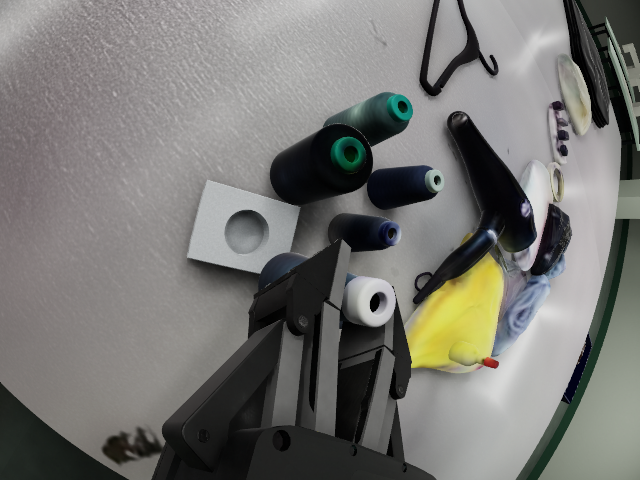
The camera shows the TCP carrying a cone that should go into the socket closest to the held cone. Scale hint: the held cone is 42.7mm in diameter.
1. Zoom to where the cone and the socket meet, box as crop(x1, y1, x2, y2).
crop(170, 140, 420, 390)
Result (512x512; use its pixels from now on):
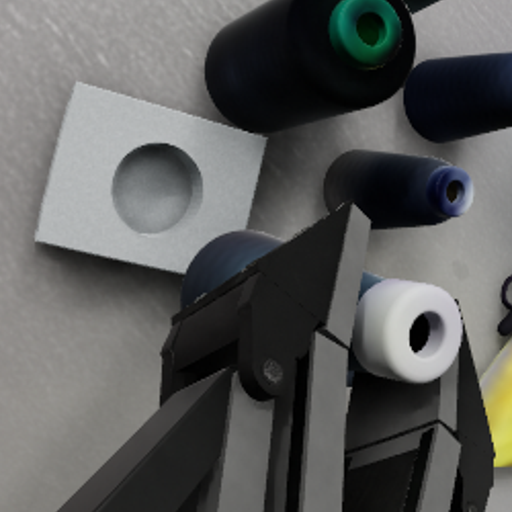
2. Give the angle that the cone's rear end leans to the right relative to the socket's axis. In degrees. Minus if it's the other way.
2.9
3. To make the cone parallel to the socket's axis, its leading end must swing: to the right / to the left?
right
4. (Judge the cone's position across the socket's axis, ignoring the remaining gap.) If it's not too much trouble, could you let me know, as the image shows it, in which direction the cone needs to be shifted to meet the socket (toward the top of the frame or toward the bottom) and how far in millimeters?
Toward the top of the frame, 33.0 mm
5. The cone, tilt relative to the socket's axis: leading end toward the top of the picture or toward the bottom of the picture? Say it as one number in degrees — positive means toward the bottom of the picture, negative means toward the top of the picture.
4.2
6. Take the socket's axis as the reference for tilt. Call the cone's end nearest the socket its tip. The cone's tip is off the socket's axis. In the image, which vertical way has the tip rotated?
Down
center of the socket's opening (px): (158, 189)
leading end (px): (242, 297)
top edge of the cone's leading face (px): (240, 230)
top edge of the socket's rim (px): (158, 142)
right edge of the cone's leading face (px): (301, 292)
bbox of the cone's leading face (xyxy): [178, 230, 301, 363]
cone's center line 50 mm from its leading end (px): (322, 314)
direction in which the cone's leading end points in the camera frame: [-0.48, 0.04, 0.87]
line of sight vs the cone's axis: 23.7°
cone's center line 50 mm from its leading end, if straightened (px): (313, 330)
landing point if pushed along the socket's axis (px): (166, 260)
